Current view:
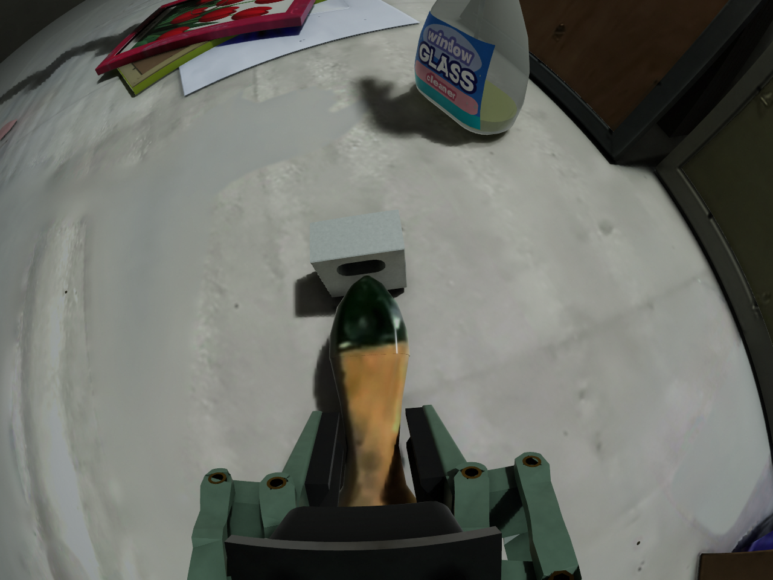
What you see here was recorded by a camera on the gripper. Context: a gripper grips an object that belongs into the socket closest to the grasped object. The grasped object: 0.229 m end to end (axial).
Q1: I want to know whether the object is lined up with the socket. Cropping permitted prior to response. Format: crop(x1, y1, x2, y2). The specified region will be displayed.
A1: crop(240, 220, 460, 440)
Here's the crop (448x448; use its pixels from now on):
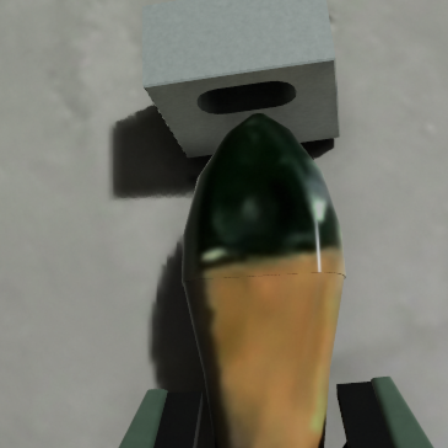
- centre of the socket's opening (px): (246, 98)
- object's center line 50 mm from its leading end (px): (264, 319)
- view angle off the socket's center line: 64°
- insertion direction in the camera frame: [-0.11, -0.92, 0.38]
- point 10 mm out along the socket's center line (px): (249, 133)
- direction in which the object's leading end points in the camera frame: [-0.05, -0.92, 0.39]
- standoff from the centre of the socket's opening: 7.4 mm
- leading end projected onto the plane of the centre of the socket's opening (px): (255, 90)
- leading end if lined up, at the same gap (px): (249, 124)
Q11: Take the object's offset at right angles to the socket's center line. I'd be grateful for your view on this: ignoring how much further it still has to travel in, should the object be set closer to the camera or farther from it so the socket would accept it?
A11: farther
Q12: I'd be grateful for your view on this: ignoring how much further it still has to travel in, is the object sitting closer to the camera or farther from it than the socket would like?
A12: closer
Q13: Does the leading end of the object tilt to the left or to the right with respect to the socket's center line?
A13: right
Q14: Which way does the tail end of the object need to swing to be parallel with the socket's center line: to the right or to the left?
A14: right
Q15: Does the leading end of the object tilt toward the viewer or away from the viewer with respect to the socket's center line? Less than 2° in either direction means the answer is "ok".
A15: ok
